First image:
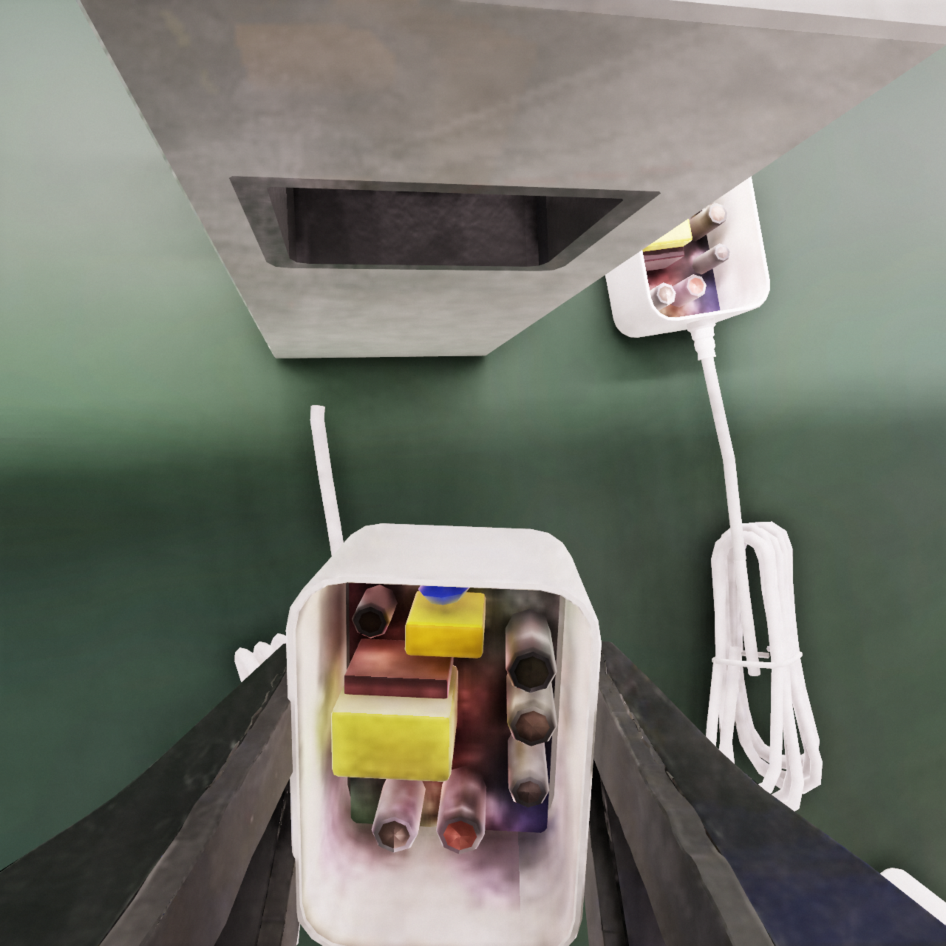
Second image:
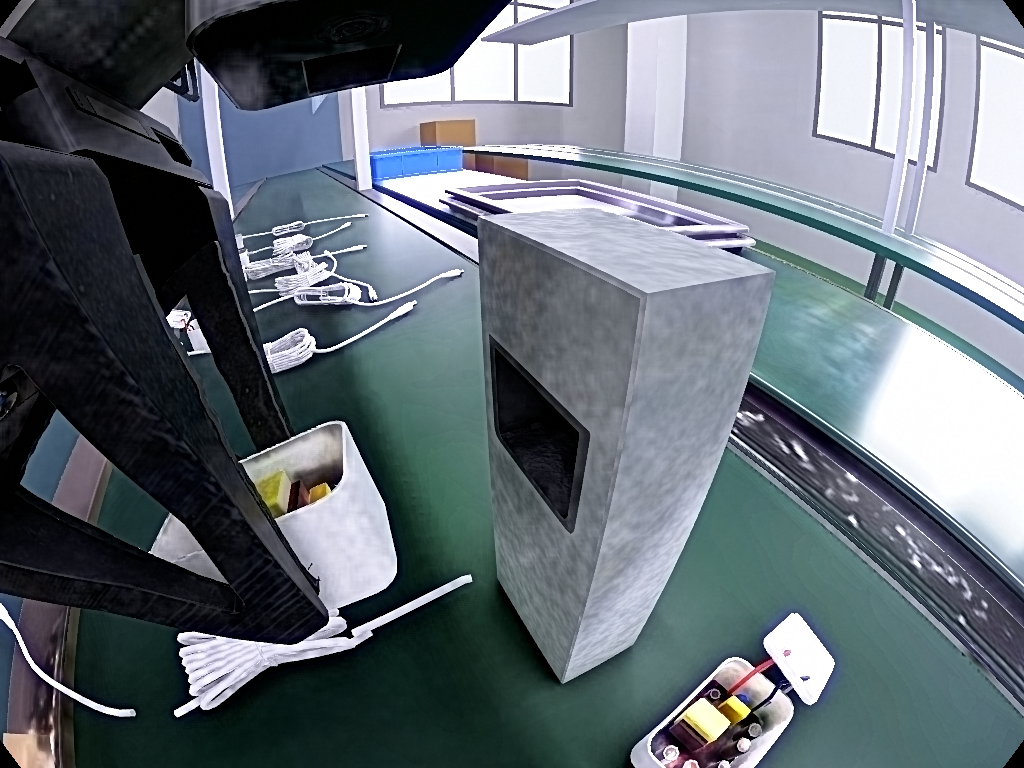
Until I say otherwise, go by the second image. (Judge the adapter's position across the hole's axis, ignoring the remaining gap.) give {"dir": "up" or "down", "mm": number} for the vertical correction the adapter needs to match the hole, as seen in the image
{"dir": "up", "mm": 1.8}
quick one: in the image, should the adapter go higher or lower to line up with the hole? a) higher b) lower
a
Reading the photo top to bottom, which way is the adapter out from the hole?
Toward the bottom
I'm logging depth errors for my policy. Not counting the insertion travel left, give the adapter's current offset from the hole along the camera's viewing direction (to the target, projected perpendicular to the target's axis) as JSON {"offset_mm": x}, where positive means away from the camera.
{"offset_mm": 0.8}
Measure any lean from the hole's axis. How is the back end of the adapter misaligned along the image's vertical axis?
Tilted down
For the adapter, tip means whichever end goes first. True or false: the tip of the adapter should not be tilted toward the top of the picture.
True
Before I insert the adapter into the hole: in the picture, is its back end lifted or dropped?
Dropped
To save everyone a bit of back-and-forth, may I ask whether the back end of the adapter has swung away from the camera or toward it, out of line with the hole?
Away
